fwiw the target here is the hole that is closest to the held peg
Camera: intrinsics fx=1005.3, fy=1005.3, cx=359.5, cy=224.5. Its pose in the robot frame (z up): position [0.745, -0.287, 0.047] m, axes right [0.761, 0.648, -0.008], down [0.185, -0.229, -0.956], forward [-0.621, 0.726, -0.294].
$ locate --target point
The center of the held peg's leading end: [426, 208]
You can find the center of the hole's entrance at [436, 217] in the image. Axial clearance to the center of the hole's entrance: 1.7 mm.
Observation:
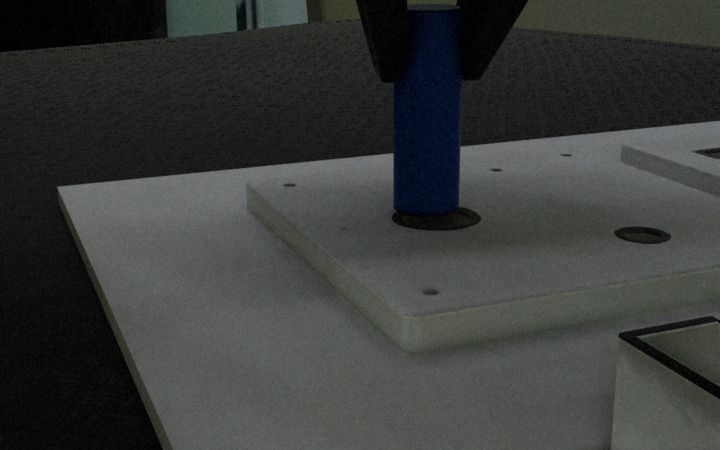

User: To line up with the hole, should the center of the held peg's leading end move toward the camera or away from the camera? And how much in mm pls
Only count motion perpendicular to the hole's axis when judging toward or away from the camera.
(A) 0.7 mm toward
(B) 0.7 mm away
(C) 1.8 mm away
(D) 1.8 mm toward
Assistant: D

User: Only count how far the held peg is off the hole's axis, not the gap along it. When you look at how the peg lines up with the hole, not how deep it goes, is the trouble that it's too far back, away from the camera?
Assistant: Yes

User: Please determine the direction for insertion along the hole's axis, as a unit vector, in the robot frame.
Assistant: [0.00, 0.00, -1.00]

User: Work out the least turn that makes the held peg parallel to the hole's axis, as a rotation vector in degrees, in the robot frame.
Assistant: [-1, 0, 0]

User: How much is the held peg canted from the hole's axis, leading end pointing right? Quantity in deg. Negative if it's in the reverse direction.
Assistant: 0

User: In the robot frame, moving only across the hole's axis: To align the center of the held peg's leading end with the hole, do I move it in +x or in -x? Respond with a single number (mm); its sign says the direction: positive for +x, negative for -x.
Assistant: 3.1

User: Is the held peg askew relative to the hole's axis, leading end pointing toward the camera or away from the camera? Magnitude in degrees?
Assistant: Away, 1°
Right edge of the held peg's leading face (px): [458, 209]
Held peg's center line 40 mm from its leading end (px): [427, 46]
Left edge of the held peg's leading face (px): [393, 208]
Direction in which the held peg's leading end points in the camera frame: [0.01, 0.95, 0.31]
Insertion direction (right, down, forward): [0.01, 0.96, 0.29]
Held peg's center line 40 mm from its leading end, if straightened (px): [428, 46]
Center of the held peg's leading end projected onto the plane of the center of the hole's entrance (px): [426, 215]
